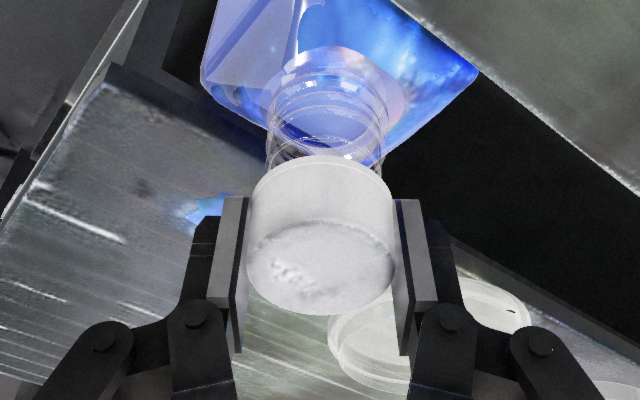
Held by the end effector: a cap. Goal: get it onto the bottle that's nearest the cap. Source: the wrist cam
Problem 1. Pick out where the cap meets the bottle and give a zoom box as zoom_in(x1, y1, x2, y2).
zoom_in(200, 90, 420, 310)
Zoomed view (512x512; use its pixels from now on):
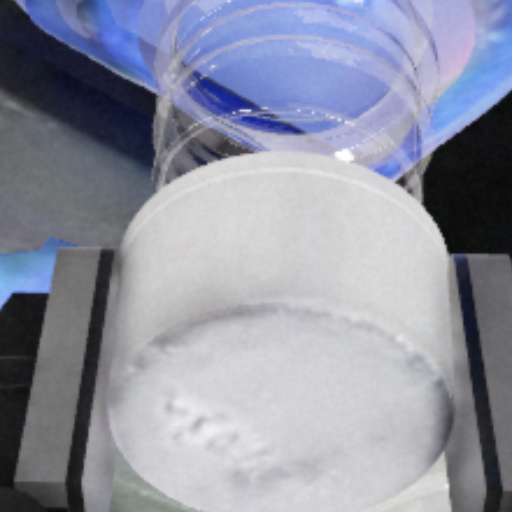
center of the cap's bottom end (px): x=283, y=278
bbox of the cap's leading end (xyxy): [117, 150, 448, 387]
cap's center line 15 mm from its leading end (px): x=281, y=369
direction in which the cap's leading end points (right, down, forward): [0.02, -0.69, 0.72]
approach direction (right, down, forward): [0.04, -0.76, 0.65]
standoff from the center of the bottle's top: 8.8 mm
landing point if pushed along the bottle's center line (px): x=286, y=224
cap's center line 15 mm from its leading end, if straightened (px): x=278, y=377

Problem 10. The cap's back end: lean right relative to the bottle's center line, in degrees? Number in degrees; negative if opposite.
+1

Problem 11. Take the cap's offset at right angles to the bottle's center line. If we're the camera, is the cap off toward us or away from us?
away from us

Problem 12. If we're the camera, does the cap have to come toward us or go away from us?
toward us

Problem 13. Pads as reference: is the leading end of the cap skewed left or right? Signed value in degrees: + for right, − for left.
+1

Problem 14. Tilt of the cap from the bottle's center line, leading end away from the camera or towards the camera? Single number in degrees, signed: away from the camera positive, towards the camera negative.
+6

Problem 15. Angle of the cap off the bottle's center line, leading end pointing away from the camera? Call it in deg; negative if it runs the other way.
+6
